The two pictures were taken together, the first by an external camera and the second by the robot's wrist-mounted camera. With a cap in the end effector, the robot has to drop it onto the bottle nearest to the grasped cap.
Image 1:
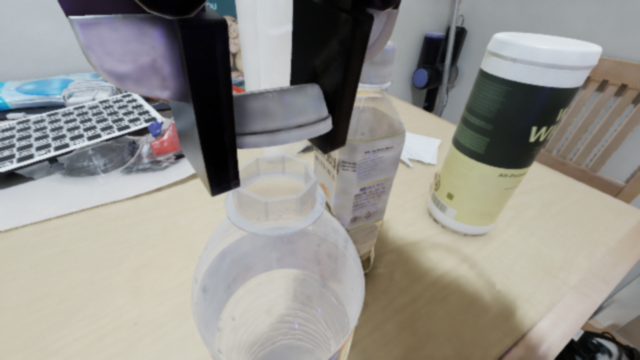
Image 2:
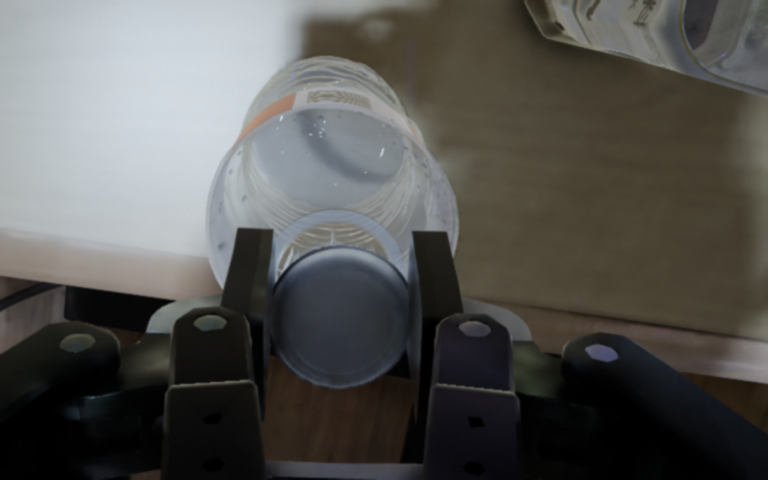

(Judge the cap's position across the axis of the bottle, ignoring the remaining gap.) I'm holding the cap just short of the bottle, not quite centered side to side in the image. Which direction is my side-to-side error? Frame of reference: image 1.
Rightward.
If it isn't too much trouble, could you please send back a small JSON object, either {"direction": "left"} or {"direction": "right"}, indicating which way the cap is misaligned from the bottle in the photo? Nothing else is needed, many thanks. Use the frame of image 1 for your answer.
{"direction": "right"}
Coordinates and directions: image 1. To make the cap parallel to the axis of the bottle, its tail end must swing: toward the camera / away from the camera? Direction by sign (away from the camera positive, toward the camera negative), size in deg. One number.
-14.5
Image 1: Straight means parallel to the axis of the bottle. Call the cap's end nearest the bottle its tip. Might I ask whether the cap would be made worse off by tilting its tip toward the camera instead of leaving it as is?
Yes
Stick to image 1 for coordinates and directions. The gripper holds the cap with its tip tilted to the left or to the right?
The tip is tilted to the right.
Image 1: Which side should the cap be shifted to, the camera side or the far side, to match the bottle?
The camera side, 0.7 mm.
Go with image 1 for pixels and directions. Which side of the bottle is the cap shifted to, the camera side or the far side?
The far side, 0.7 mm.
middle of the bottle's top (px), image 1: (275, 174)
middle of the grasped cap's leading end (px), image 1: (278, 136)
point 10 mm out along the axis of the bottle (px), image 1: (274, 143)
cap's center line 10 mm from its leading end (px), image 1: (270, 97)
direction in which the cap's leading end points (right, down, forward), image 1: [0.14, 0.91, 0.39]
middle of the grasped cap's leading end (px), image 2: (341, 314)
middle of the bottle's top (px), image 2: (333, 294)
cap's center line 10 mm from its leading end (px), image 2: (342, 319)
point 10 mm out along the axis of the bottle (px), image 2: (333, 311)
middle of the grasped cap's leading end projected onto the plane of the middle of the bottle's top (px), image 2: (340, 294)
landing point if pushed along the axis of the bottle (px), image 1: (280, 172)
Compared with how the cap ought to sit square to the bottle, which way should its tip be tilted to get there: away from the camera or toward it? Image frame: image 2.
Toward it
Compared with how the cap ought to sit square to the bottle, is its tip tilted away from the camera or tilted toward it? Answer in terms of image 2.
Away from the camera
